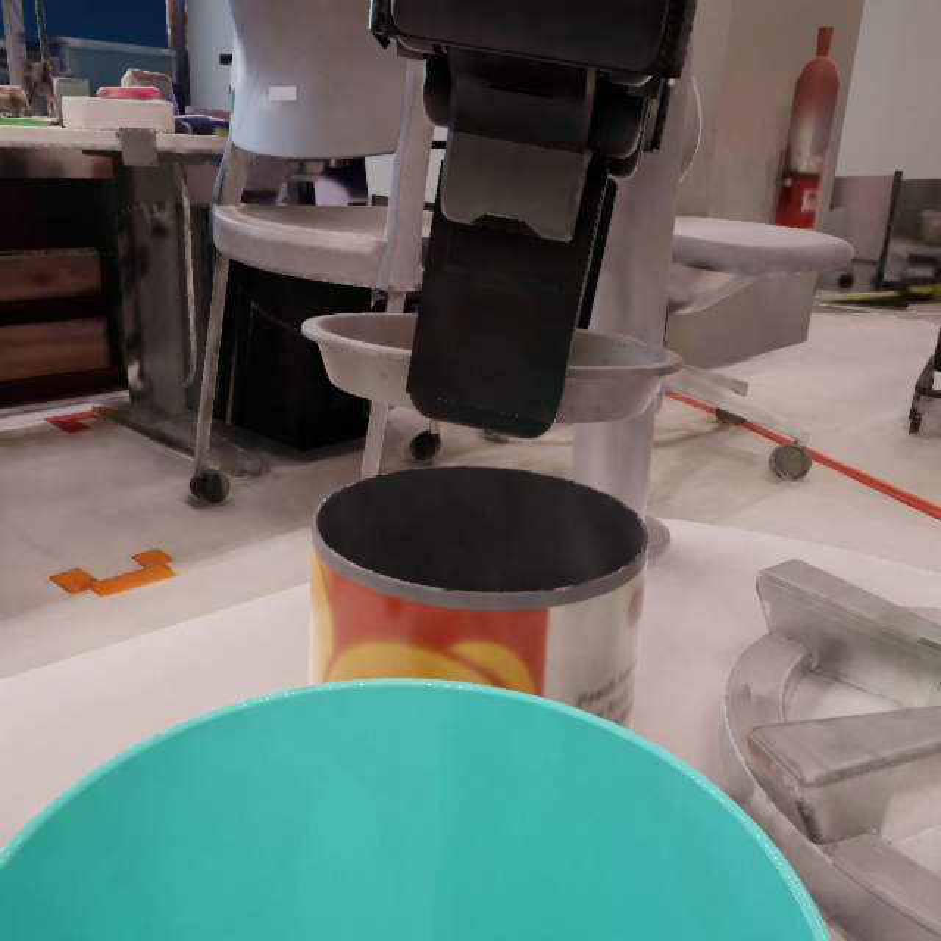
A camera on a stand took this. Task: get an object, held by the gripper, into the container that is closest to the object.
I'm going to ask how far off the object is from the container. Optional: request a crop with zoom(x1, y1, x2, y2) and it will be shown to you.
zoom(200, 140, 780, 720)
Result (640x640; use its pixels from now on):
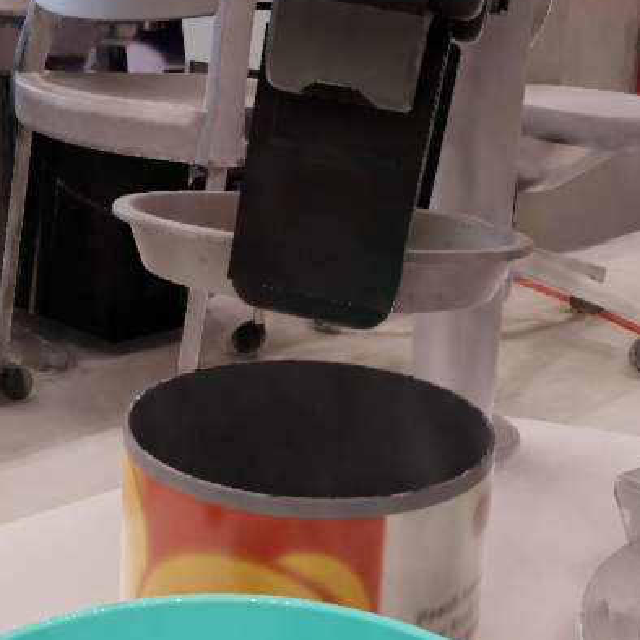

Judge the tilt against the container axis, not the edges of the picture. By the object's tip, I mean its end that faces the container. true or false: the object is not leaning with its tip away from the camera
true

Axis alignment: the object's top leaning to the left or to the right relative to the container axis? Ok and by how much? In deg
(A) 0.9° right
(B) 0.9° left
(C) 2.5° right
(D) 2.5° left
C

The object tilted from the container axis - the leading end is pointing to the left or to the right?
left
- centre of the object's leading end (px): x=317, y=274
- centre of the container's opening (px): x=310, y=418
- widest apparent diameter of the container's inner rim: 359 px
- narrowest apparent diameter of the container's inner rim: 137 px
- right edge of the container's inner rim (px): x=489, y=428
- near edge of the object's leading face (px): x=316, y=309
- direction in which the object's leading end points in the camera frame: [-0.09, 0.96, 0.25]
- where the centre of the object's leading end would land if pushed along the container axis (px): x=310, y=419
